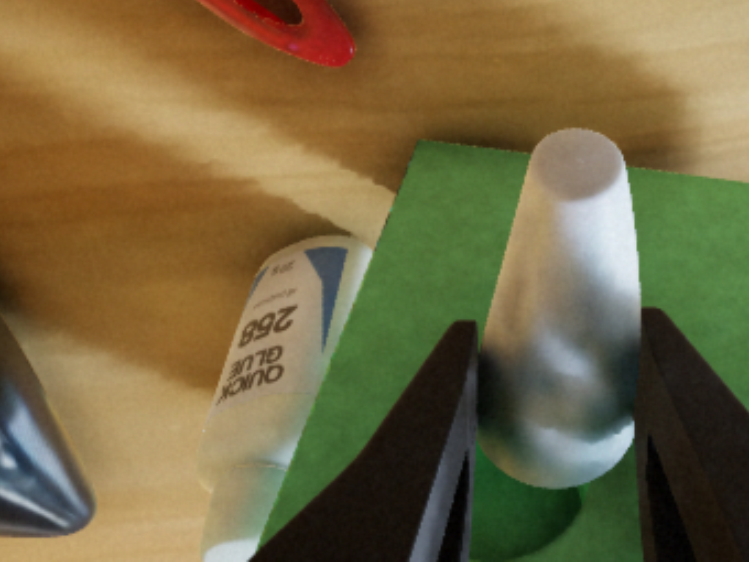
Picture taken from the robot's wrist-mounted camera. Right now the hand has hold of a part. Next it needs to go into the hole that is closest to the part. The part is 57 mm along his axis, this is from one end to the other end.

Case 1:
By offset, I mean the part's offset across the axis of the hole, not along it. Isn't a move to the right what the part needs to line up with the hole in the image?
No

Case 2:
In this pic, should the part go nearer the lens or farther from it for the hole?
Farther

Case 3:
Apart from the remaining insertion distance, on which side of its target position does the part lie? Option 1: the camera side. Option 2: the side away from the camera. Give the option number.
1

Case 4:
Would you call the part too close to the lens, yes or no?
Yes

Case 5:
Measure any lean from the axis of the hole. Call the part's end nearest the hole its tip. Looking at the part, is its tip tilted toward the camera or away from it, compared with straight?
away

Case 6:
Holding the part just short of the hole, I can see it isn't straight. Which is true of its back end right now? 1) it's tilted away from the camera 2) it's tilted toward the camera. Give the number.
2

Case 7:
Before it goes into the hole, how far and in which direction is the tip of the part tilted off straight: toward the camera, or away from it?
11° away from the camera
